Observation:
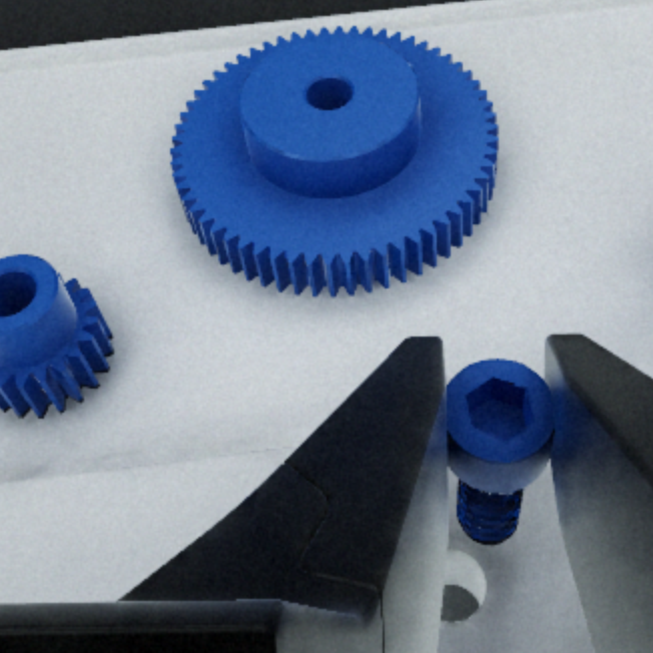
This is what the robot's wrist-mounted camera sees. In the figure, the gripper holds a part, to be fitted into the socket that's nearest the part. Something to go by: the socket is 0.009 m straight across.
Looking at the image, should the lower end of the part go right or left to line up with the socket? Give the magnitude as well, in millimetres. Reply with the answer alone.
Left, 4.3 mm
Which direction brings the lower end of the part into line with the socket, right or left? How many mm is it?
Left, 4.3 mm
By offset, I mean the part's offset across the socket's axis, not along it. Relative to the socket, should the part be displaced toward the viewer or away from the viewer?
Toward the viewer
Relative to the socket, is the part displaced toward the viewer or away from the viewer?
Away from the viewer
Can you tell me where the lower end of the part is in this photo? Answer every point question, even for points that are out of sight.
(487, 514)
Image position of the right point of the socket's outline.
(485, 587)
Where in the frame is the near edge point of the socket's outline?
(448, 621)
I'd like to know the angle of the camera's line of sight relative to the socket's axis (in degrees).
18.2 degrees
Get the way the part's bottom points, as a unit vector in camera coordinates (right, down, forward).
[0.03, 0.66, 0.75]
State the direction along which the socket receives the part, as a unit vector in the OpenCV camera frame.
[0.04, 0.65, 0.76]
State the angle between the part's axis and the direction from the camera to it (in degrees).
22.9 degrees
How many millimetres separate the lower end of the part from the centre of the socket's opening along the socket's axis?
8.0 mm
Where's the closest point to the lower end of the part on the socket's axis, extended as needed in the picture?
(450, 563)
